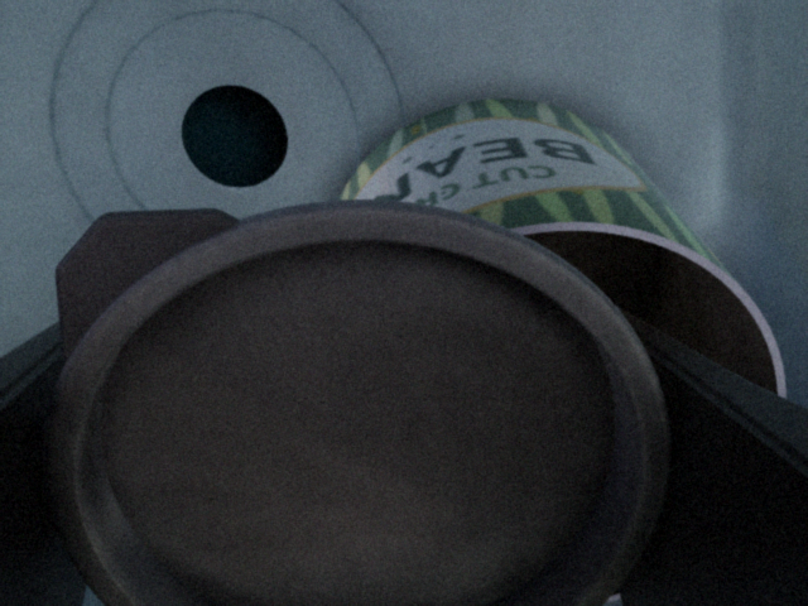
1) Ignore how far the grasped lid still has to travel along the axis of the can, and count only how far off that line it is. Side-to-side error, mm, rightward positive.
-22.4 mm
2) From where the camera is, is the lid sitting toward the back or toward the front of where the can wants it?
front
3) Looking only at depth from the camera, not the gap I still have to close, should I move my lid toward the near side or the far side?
Toward the far side.
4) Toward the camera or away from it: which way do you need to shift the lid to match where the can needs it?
Away
